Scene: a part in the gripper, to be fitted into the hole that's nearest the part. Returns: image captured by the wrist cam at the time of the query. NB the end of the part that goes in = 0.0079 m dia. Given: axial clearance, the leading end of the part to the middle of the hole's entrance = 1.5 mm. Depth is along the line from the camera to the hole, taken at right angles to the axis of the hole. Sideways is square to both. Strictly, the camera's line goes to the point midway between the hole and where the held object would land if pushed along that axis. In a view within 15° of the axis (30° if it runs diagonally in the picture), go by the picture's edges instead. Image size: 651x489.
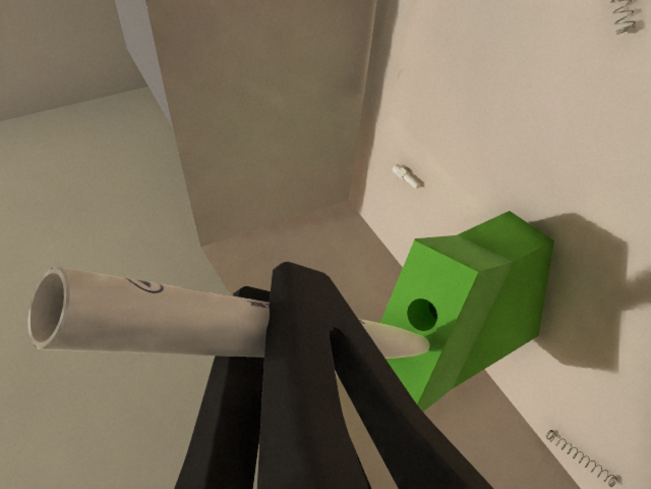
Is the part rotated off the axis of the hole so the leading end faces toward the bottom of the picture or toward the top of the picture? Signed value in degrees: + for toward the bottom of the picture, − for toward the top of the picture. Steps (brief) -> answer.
Leading end at (423, 345)
50 mm back along its center line: (319, 335)
If it were straight, that would be at (323, 396)
The difference has a component of 57.8 px toward the top of the picture
At about 4.85 px/mm, that's 57.8 / 4.85 = 11.9 mm
Its rear end leans asin(11.9 / 50) = 14° that way, so its leading end points toward the bottom of the picture
=> 14
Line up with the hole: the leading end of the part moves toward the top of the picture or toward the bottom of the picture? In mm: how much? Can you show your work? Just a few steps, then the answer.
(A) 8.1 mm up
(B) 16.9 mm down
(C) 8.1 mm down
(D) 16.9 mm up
Leading end at (423, 345), hole at (421, 314)
Gap along the axis ≈ 1.5 mm
Pushed straight in, it lands at (425, 344)
Its miss has a component of 28.1 px toward the bottom of the picture
Scale that way ≈ 3.47 px/mm
Offset = 28.1 / 3.47 = 8.1 mm
=> A
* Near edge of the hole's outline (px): (435, 308)
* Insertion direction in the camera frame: [0.58, -0.05, 0.81]
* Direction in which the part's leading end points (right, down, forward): [0.60, 0.21, 0.77]
